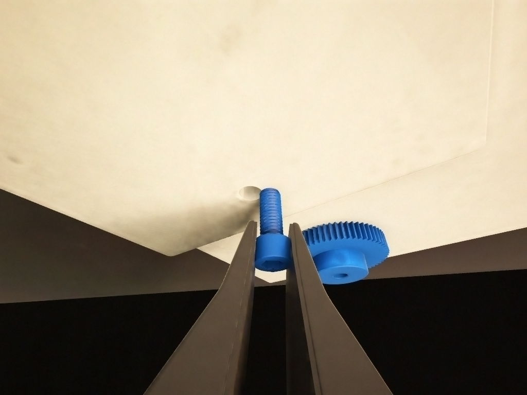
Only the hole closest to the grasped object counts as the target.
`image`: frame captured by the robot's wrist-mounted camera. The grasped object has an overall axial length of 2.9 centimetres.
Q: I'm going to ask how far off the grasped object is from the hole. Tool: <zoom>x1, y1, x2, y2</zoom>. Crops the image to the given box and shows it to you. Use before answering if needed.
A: <zoom>220, 180, 320, 280</zoom>
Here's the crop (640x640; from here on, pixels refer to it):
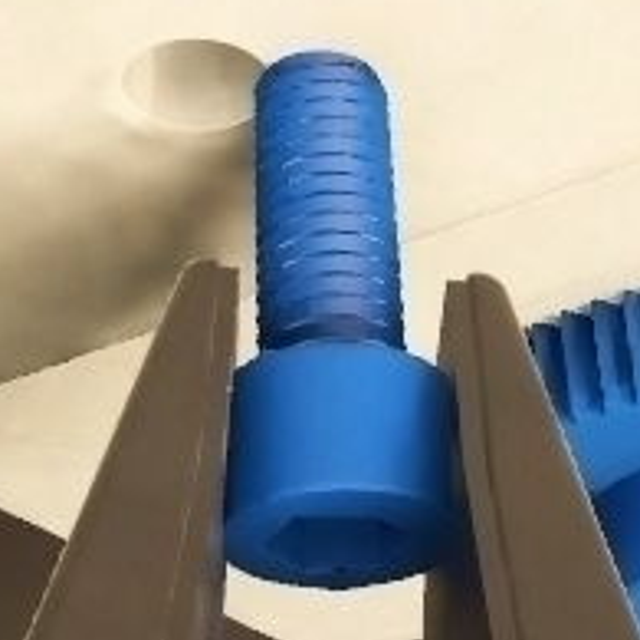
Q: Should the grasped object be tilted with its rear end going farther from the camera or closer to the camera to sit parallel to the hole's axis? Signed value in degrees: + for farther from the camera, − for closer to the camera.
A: 1
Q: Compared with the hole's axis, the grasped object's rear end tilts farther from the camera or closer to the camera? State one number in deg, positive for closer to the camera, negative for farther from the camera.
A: 1
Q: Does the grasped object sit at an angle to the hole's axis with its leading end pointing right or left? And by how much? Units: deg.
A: 1° left
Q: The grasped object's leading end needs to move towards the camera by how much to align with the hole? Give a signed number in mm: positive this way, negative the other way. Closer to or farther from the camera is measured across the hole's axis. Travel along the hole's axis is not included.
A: 0.1
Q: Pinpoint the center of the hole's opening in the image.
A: (197, 87)
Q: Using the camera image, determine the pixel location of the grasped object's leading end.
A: (321, 92)
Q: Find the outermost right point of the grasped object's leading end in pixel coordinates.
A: (388, 91)
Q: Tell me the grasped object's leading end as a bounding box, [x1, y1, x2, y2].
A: [253, 49, 387, 132]
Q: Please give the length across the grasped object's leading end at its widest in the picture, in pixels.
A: 134
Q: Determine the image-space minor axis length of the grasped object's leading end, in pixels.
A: 83
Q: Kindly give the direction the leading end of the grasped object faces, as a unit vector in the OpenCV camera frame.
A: [-0.02, -0.79, 0.61]
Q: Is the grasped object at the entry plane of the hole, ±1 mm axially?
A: yes
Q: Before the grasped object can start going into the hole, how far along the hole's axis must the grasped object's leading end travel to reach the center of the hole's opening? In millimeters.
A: 0.3 mm
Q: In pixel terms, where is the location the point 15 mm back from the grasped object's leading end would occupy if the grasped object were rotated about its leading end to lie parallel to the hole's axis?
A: (327, 310)
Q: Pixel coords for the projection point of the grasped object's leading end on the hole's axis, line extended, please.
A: (197, 91)
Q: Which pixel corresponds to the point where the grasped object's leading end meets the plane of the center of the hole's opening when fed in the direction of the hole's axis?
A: (320, 88)
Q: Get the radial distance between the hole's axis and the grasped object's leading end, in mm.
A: 7.5
